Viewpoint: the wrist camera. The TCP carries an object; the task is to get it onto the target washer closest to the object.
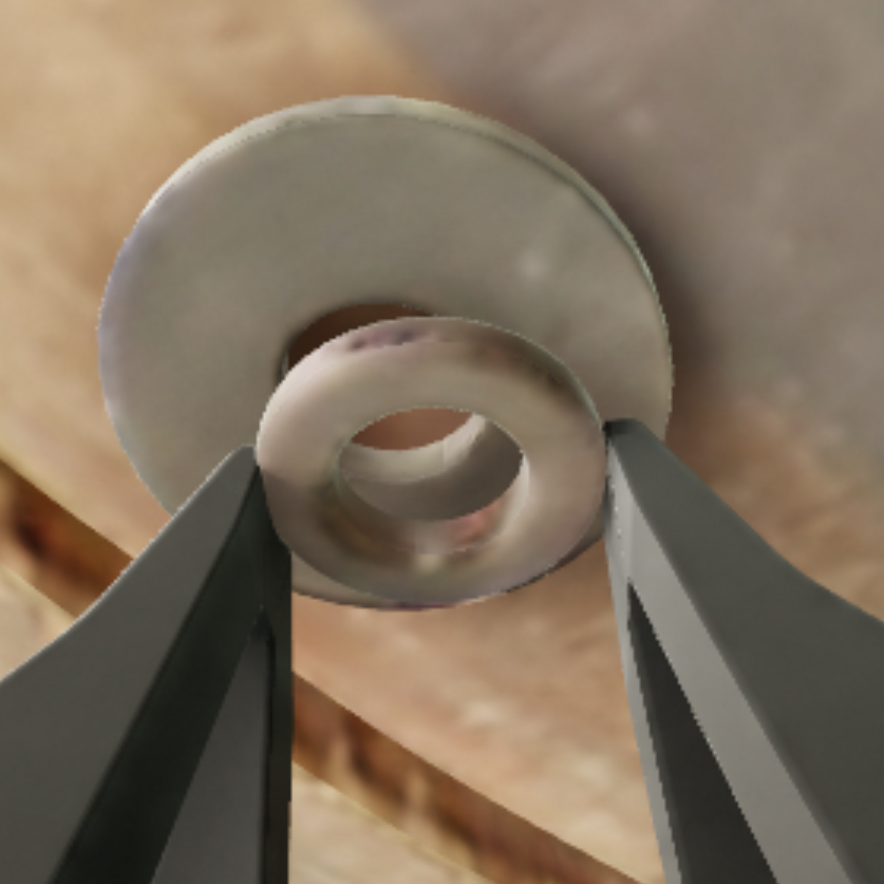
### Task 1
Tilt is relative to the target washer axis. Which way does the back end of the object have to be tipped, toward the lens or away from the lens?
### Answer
Toward the lens

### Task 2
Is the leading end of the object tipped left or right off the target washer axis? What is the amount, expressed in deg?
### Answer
left, 4°

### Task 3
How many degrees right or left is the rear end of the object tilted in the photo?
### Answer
4° right.

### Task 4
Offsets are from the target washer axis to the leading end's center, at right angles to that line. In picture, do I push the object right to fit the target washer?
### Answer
No
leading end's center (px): (430, 453)
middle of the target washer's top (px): (382, 397)
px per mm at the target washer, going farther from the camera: 8.9
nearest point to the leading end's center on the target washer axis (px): (376, 444)
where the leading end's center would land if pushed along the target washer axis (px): (433, 405)
